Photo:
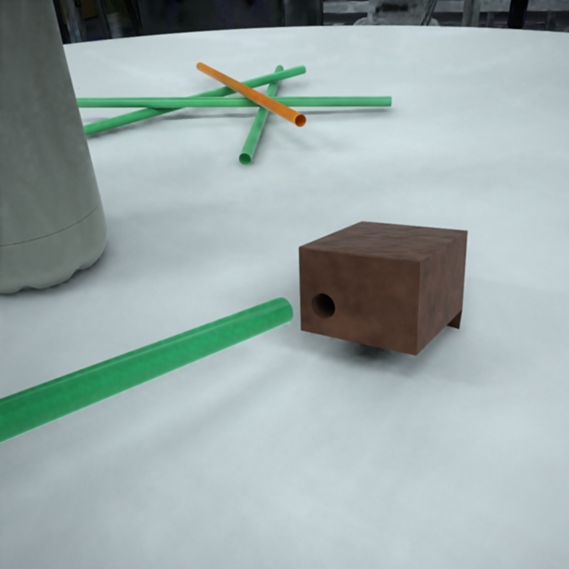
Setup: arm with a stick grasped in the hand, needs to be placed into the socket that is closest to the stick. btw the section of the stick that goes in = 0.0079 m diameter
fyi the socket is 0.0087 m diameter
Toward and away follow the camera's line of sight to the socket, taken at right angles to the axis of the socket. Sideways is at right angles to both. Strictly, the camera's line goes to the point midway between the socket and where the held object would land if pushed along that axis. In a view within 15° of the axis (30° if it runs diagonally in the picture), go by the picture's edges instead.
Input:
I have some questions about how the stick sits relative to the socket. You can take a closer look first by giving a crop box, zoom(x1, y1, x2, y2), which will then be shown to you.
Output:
zoom(210, 200, 360, 350)
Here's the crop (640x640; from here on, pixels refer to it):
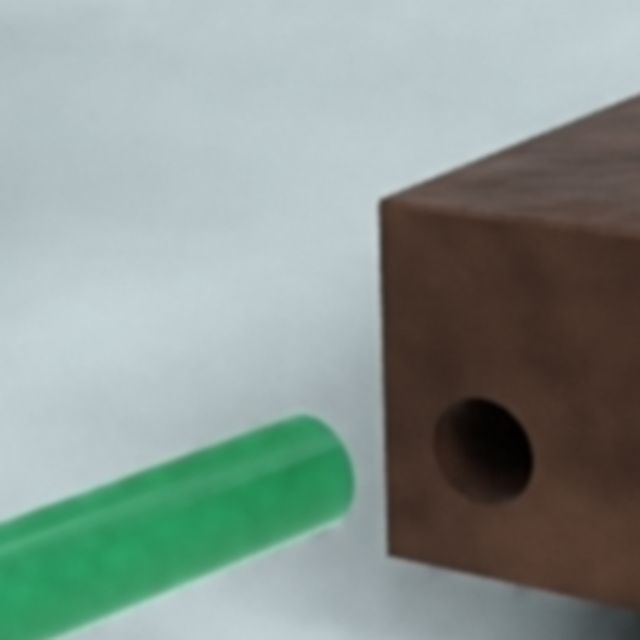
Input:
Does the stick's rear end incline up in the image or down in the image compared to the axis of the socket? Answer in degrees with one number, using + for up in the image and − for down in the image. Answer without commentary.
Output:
6
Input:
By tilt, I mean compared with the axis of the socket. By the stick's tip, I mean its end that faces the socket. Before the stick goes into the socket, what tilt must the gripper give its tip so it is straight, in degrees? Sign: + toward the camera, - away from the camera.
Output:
-7°
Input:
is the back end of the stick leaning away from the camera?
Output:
yes
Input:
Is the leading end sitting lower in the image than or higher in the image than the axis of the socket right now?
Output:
Higher
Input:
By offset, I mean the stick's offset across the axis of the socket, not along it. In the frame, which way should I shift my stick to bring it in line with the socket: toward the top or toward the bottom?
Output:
bottom
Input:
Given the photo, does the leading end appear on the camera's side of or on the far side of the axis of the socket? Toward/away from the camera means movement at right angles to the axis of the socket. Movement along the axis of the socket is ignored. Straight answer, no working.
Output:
Camera's side
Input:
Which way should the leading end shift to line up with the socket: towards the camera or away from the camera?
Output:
Away
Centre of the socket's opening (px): (482, 451)
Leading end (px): (310, 470)
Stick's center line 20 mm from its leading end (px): (87, 558)
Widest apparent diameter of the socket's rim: 115 px
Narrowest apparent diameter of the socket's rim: 93 px
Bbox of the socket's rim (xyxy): [433, 397, 533, 505]
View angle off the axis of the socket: 36 degrees
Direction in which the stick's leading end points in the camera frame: [0.68, -0.23, 0.70]
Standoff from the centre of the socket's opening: 2.4 cm
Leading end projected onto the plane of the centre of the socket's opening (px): (490, 371)
